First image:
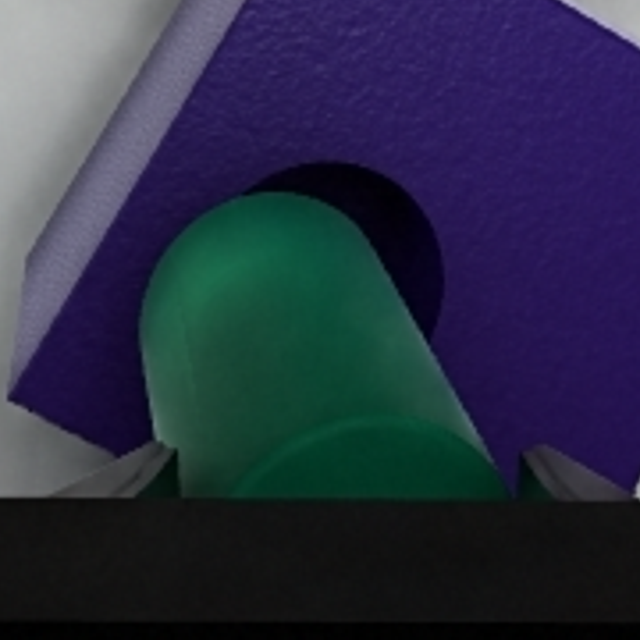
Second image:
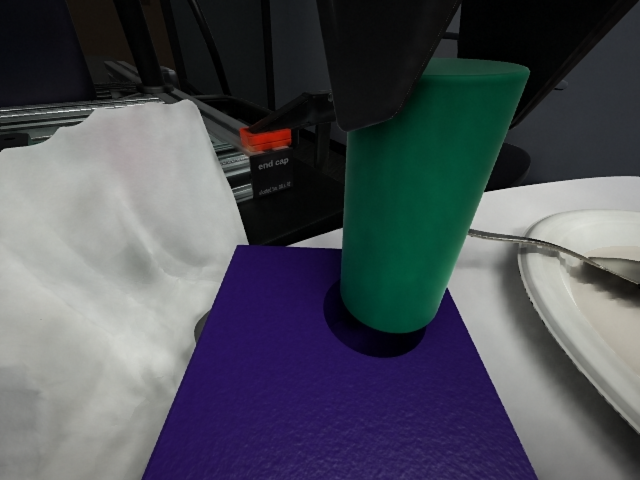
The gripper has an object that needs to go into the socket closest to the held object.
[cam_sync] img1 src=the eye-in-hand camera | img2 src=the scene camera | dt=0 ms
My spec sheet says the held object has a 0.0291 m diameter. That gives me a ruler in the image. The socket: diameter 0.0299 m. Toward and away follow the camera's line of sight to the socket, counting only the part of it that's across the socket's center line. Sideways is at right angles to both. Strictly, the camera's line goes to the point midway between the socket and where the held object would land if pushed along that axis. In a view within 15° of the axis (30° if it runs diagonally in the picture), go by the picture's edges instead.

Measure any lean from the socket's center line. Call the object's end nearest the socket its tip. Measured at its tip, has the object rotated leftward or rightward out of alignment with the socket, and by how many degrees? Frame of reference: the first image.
Leftward, 2°

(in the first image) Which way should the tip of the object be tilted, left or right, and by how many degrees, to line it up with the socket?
Right, 2 degrees

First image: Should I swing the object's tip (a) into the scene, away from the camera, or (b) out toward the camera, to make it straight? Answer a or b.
a

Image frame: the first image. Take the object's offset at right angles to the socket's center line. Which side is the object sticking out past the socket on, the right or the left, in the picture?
left
